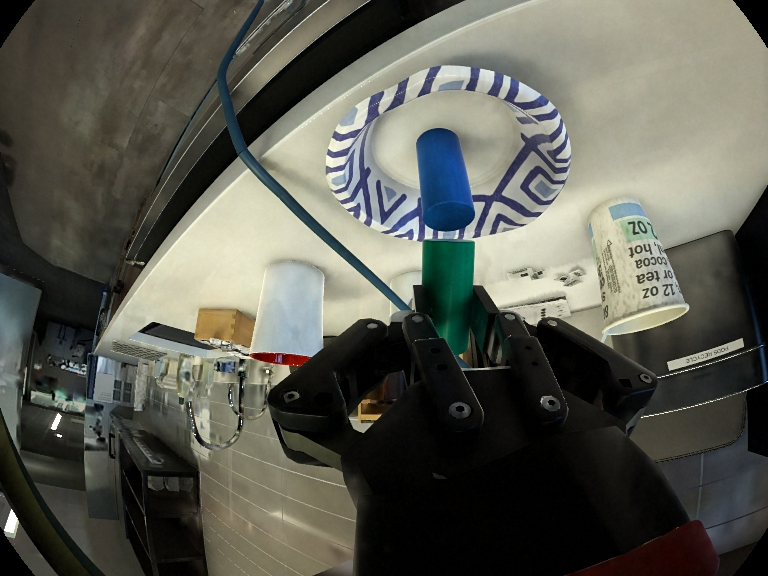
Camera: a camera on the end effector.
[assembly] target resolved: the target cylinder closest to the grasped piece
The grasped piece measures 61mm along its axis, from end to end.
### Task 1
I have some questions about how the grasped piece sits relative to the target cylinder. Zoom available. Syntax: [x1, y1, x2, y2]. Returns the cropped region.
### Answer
[360, 200, 570, 410]
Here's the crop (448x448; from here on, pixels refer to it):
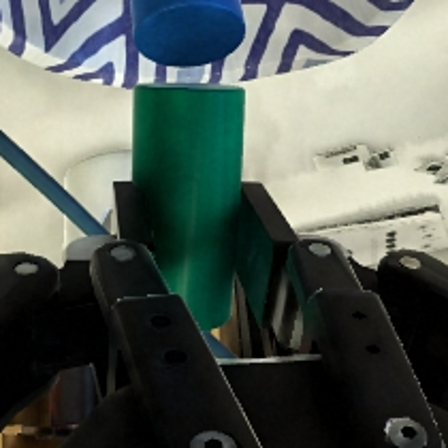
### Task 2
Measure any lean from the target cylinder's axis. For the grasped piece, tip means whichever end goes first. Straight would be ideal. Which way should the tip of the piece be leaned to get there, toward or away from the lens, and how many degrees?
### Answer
Away from the lens, 33°
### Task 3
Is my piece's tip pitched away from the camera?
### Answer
No.
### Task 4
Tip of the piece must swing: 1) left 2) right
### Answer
1
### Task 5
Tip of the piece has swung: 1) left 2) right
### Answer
2
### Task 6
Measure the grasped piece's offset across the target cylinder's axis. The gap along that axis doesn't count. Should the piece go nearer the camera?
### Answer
Yes
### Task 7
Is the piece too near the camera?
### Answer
No
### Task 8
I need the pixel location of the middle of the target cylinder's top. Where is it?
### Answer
(190,39)
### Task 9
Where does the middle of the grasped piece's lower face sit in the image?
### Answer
(189,85)
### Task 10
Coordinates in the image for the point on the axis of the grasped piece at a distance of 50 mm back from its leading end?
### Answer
(181,275)
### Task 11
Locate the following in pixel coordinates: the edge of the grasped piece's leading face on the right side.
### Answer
(245,87)
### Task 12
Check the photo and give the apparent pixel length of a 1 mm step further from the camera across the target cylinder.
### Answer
2.2
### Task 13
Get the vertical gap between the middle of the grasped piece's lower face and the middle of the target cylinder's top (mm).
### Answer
12.5 mm
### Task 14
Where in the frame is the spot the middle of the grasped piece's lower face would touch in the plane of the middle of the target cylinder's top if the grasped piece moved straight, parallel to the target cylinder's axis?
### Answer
(184,43)
